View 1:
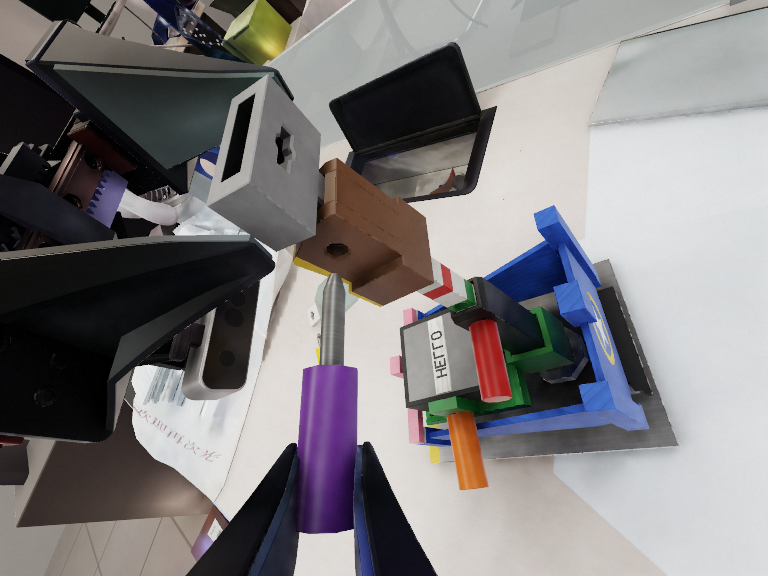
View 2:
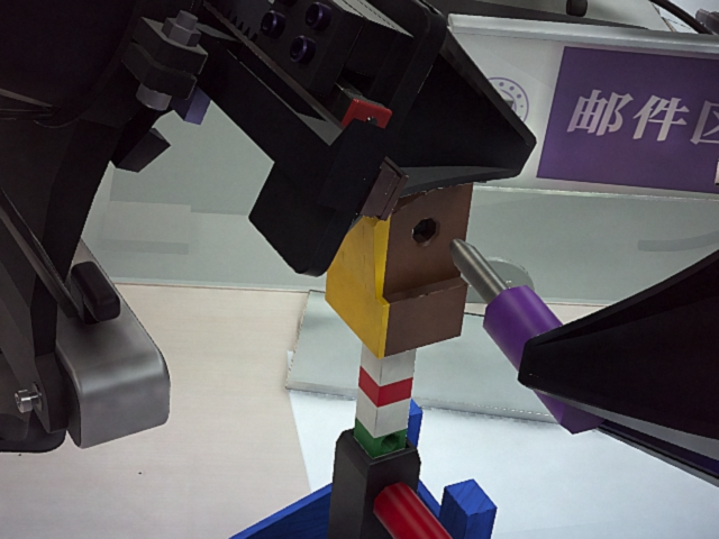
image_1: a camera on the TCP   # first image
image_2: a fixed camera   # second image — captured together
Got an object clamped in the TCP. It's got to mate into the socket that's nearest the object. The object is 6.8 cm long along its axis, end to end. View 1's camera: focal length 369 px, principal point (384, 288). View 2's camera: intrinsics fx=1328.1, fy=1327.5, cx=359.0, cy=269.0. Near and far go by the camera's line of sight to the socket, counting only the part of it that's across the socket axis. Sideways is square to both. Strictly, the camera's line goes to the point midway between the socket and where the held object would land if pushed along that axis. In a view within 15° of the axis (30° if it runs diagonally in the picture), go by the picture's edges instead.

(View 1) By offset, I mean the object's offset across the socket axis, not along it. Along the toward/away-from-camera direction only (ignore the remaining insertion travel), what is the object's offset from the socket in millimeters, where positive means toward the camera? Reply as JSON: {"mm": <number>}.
{"mm": 3.0}

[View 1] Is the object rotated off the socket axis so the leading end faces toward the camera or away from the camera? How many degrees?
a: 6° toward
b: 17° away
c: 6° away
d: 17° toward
a

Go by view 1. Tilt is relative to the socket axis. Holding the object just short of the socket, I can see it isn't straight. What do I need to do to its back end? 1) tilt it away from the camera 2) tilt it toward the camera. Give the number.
2

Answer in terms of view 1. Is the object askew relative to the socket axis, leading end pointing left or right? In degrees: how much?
Right, 1°
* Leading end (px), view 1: (334, 274)
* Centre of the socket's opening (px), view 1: (337, 251)
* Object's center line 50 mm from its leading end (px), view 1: (328, 446)
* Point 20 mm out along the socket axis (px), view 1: (336, 303)
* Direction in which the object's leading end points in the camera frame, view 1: [-0.02, -0.92, 0.40]
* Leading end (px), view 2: (454, 243)
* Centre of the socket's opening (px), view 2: (425, 232)
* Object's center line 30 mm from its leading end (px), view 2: (509, 310)
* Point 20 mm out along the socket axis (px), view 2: (465, 269)
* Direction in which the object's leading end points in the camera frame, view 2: [-0.41, -0.57, 0.72]
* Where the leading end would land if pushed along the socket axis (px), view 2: (432, 223)
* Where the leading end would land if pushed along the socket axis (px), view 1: (335, 245)
